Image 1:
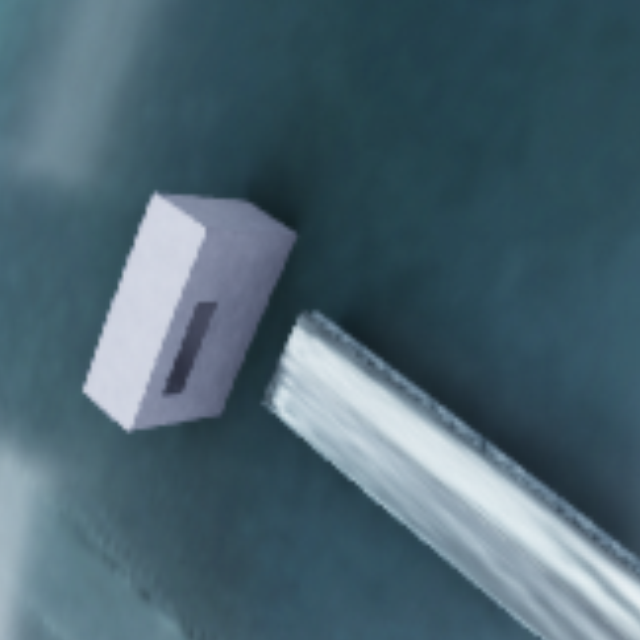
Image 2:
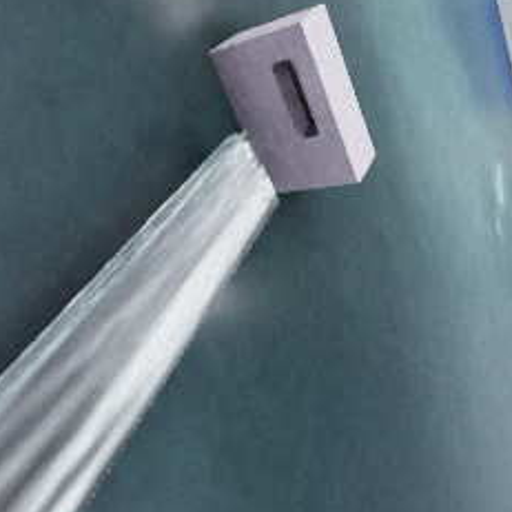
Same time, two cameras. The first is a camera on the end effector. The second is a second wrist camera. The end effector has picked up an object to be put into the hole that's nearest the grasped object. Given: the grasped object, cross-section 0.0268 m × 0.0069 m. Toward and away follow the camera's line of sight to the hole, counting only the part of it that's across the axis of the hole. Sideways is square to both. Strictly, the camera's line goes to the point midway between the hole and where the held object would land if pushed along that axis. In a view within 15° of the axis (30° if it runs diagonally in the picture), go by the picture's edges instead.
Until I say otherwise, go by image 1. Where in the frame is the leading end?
(290, 357)
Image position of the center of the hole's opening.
(189, 349)
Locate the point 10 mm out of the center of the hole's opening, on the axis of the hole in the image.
(214, 369)
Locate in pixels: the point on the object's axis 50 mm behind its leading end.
(432, 472)
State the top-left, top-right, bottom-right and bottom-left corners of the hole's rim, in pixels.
(197, 302), (218, 301), (182, 393), (161, 396)
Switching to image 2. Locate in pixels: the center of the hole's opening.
(295, 100)
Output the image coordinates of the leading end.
(255, 168)
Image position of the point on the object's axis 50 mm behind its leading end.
(179, 267)
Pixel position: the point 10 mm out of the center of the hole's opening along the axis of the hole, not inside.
(283, 112)
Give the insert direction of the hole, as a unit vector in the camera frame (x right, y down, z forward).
[0.46, -0.49, 0.74]
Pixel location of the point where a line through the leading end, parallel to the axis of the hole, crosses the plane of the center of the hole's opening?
(285, 134)
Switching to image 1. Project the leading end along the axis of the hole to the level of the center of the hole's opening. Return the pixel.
(226, 310)
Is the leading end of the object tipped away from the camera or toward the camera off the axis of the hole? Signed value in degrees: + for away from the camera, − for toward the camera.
4
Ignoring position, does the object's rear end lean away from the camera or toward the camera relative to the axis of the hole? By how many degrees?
Toward, 4 degrees
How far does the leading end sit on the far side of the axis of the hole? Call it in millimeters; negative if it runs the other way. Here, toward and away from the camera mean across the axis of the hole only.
2.6
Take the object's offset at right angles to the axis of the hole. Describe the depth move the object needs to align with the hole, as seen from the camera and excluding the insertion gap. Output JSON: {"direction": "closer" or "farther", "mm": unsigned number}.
{"direction": "closer", "mm": 2.6}
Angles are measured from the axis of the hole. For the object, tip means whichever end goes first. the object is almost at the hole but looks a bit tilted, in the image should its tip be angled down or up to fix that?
its tip should be angled down.
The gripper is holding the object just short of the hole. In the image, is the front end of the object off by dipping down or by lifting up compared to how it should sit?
up
